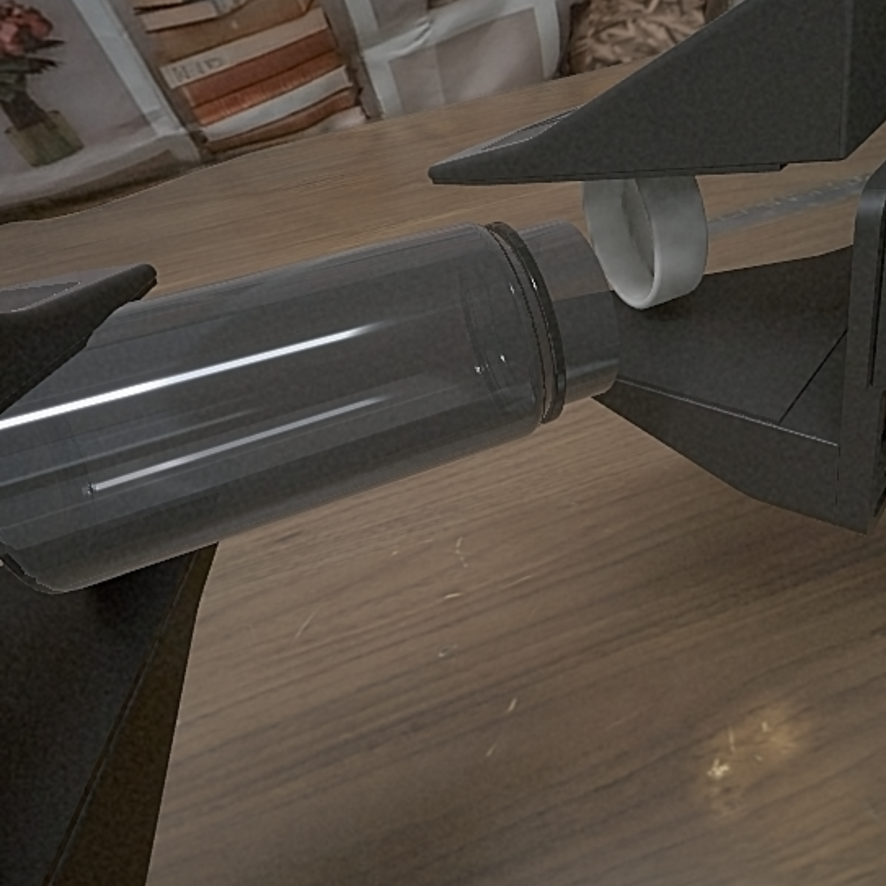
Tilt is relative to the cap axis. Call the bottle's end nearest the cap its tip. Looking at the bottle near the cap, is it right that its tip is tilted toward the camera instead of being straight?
No
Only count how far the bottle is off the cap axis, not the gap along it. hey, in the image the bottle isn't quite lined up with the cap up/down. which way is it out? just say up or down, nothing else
down
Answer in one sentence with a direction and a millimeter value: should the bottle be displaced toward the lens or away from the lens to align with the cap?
It should be displaced 23 mm away from the lens.
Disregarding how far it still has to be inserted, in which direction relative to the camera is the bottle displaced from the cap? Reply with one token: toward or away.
toward
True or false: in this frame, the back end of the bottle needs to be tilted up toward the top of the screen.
False
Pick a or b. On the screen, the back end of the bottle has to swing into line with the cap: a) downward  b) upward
a
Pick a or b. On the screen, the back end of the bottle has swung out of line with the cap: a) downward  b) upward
b
